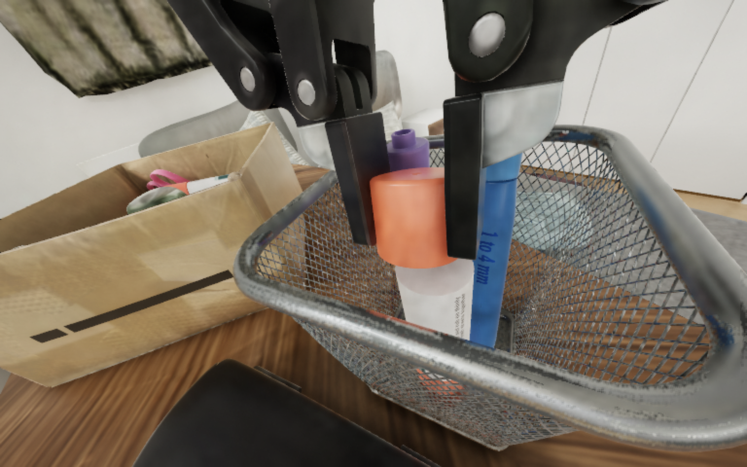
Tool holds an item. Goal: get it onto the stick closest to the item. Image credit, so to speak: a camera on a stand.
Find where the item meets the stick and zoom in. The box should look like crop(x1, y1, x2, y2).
crop(320, 140, 540, 360)
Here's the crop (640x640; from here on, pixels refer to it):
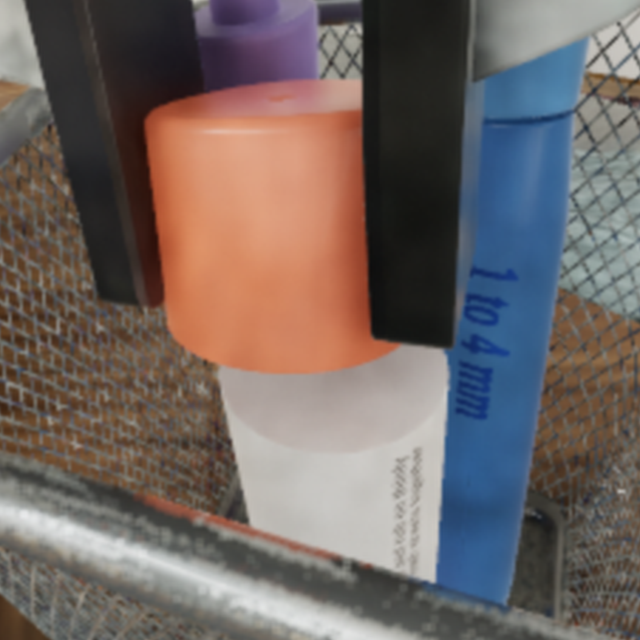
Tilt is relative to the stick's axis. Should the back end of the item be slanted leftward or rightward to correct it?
It should be slanted leftward.
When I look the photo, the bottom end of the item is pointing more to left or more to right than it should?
left
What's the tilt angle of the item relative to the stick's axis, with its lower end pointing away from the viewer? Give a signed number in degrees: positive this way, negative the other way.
-15
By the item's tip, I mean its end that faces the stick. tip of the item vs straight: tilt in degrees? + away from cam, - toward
-15°
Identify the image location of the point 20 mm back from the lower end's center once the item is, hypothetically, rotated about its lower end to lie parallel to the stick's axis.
(269, 159)
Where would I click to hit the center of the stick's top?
(328, 363)
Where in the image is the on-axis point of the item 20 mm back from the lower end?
(283, 140)
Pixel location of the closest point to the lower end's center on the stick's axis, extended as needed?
(324, 317)
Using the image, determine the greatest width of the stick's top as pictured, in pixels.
230 px
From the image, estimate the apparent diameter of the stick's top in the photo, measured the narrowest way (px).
162 px
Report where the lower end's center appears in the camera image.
(288, 312)
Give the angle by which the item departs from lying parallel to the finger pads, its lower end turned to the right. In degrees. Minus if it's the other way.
-1
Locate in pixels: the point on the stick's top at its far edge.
(319, 292)
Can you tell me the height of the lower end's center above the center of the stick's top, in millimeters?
7 mm
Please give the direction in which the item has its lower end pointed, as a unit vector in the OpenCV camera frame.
[0.10, 0.92, 0.37]
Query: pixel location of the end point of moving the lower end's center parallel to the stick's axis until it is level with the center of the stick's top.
(293, 358)
